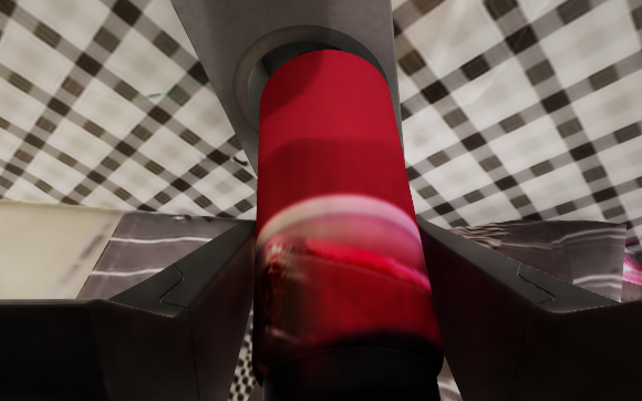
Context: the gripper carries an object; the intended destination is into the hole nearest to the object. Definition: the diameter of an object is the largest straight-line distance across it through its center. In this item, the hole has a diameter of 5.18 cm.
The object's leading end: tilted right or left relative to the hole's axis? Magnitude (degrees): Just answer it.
6 degrees left

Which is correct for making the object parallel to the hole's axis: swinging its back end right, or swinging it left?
Left

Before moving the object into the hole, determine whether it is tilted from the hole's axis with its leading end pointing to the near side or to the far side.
Far side

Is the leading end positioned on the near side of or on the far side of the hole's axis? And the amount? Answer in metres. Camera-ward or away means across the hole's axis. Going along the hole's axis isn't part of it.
0.0034 m to the near side

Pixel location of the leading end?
(324, 101)

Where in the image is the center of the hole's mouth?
(310, 99)

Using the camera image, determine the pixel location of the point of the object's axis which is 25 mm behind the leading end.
(327, 139)

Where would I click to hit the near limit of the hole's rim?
(317, 41)

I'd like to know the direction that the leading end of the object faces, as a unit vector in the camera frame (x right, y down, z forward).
[-0.03, -0.69, 0.73]

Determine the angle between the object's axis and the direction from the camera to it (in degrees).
32

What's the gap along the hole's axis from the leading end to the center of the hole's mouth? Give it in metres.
0.0039 m

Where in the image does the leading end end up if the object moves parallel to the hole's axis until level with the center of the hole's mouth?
(325, 95)

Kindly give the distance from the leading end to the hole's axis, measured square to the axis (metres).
0.0068
